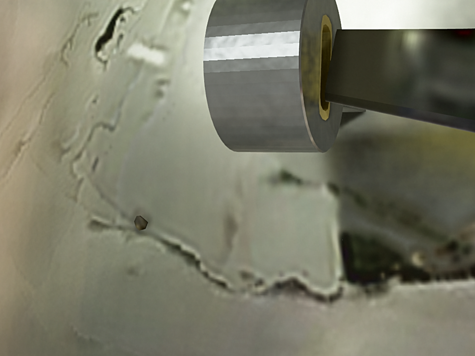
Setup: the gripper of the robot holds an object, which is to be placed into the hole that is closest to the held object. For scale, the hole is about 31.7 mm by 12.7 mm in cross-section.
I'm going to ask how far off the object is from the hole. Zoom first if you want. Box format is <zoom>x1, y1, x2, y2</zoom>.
<zoom>215, 0, 475, 260</zoom>
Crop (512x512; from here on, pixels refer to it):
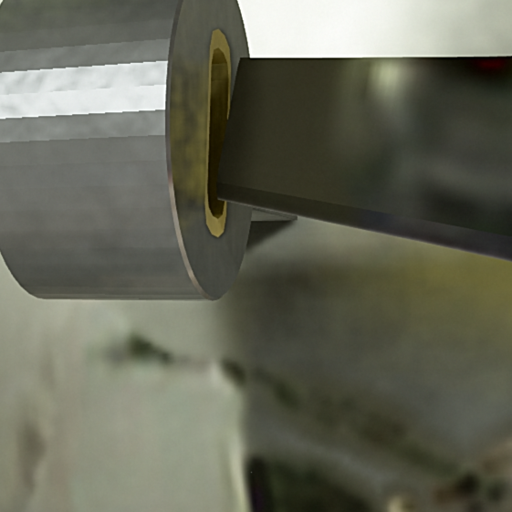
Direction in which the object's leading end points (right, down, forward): [-0.96, -0.15, 0.25]
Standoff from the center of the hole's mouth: 2 mm
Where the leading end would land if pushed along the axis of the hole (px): x=218, y=129
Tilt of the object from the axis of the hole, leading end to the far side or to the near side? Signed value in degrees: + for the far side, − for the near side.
-7.1
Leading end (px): x=229, y=128
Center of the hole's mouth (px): x=218, y=133
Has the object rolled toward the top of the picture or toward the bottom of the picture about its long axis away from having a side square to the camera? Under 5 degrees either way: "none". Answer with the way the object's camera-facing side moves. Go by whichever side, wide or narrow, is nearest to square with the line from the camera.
Up
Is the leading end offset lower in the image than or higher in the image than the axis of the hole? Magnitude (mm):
1 mm higher
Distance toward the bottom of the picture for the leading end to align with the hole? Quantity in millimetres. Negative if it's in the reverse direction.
1
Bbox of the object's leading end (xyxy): [216, 56, 242, 200]
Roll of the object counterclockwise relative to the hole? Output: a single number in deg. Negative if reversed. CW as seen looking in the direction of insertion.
-15.4
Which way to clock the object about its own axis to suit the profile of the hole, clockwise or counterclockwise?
Counterclockwise
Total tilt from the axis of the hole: 10.9 degrees
